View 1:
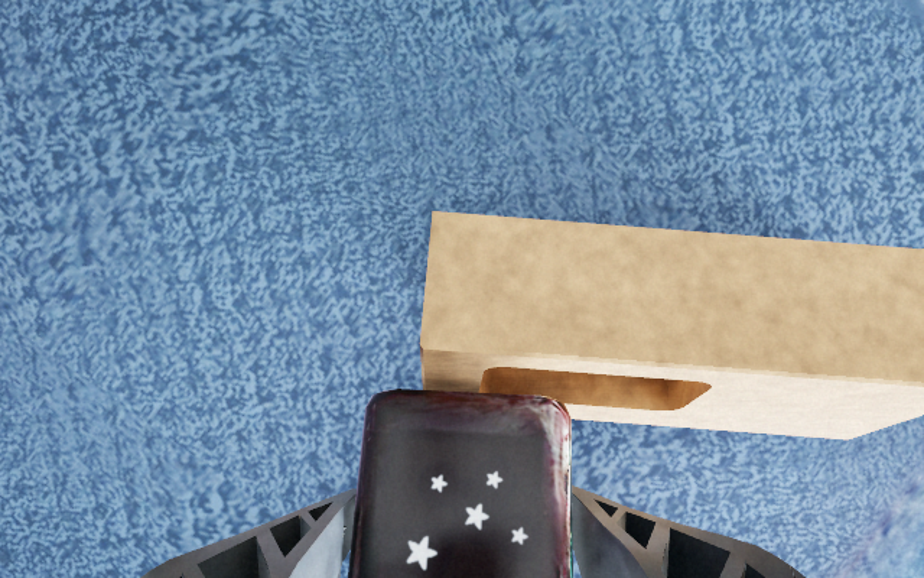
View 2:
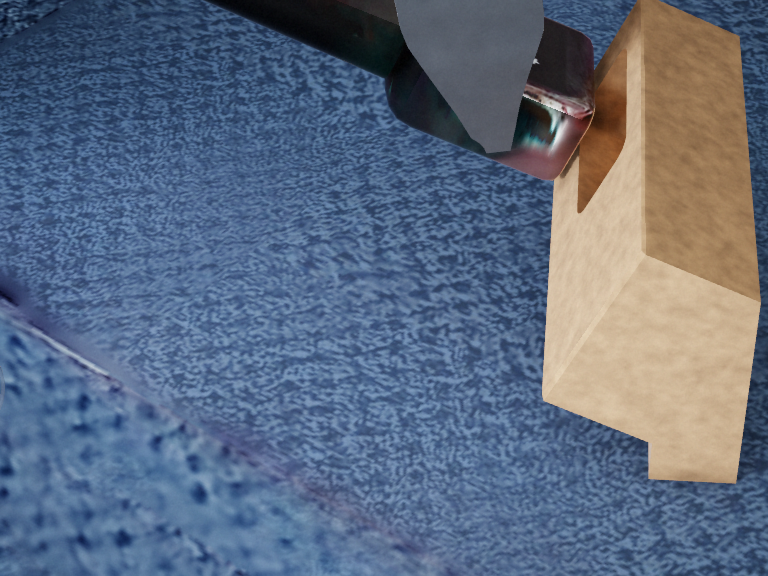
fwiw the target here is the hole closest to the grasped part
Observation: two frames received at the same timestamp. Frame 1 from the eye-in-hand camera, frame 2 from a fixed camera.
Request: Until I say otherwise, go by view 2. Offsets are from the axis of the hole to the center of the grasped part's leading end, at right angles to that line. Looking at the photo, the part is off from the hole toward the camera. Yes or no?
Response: No
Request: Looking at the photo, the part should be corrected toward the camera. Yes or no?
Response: Yes
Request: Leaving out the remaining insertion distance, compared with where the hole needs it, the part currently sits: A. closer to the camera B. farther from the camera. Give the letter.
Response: B
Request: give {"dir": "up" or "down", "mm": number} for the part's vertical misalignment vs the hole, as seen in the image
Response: {"dir": "up", "mm": 1.4}
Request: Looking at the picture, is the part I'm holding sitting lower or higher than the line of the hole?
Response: higher
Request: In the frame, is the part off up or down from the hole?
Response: up
